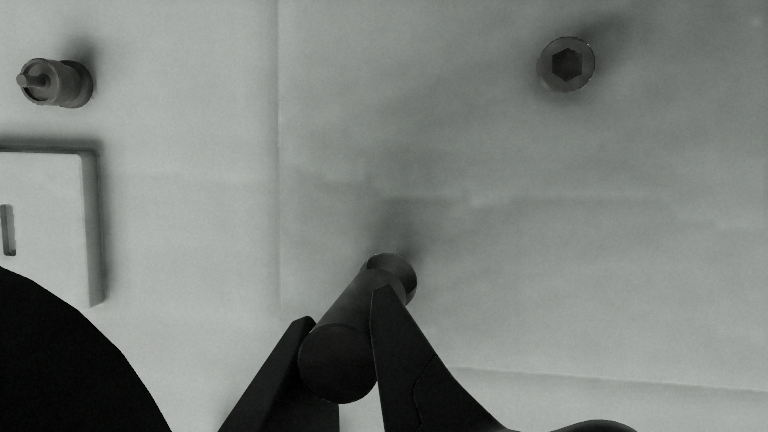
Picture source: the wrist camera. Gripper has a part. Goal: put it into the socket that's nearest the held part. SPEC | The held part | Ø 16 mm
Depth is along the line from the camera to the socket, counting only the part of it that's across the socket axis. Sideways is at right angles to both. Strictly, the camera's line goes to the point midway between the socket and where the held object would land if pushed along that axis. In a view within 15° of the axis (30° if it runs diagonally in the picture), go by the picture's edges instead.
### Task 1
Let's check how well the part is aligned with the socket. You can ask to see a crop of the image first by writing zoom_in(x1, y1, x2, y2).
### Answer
zoom_in(290, 180, 510, 400)
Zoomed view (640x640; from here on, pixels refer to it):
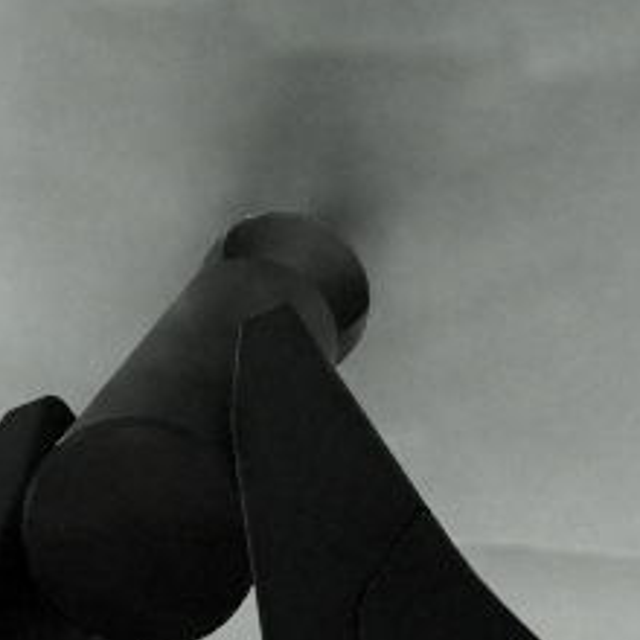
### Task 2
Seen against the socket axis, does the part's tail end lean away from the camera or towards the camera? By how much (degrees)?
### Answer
towards, 1 deg
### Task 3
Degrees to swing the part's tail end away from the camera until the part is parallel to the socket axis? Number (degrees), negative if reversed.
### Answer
1
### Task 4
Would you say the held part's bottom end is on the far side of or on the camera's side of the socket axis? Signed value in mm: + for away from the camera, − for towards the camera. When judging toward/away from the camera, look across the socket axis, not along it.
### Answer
2
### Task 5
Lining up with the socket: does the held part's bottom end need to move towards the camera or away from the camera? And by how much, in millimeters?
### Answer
towards, 2 mm
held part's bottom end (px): (252, 341)
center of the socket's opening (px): (282, 297)
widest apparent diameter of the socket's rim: 173 px
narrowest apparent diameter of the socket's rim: 165 px
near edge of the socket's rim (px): (324, 223)
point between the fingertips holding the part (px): (172, 406)
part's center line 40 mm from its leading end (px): (166, 489)
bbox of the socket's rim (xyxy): [197, 212, 367, 379]
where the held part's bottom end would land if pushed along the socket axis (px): (267, 314)
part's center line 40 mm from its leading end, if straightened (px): (161, 502)
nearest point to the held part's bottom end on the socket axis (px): (268, 322)
